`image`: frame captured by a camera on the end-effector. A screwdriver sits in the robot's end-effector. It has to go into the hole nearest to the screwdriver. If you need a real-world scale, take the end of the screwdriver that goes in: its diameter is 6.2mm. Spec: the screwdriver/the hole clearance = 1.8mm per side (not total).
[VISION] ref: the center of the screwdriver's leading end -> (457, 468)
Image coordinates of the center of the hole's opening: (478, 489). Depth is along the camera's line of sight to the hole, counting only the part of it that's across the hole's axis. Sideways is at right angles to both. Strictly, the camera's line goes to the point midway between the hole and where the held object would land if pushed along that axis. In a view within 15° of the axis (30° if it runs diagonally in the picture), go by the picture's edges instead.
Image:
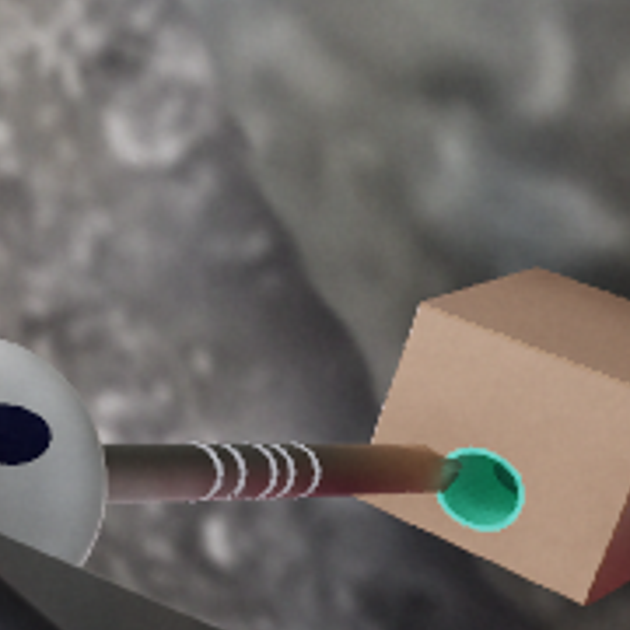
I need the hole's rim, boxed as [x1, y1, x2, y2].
[440, 452, 518, 526]
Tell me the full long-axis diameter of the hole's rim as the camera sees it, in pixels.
82
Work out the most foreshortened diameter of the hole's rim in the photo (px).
68
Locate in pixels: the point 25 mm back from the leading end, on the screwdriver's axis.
(369, 469)
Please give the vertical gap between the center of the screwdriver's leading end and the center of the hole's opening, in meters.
0.009
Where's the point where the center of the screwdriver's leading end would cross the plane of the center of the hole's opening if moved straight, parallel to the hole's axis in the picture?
(487, 455)
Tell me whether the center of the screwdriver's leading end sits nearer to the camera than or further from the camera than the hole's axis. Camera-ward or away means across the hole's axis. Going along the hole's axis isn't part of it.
Nearer
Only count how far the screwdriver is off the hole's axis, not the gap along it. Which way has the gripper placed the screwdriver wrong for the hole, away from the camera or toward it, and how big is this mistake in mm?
Toward the camera, 4 mm.
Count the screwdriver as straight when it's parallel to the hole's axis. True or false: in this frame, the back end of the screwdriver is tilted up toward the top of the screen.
True
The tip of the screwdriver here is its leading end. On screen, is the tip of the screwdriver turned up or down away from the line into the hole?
down
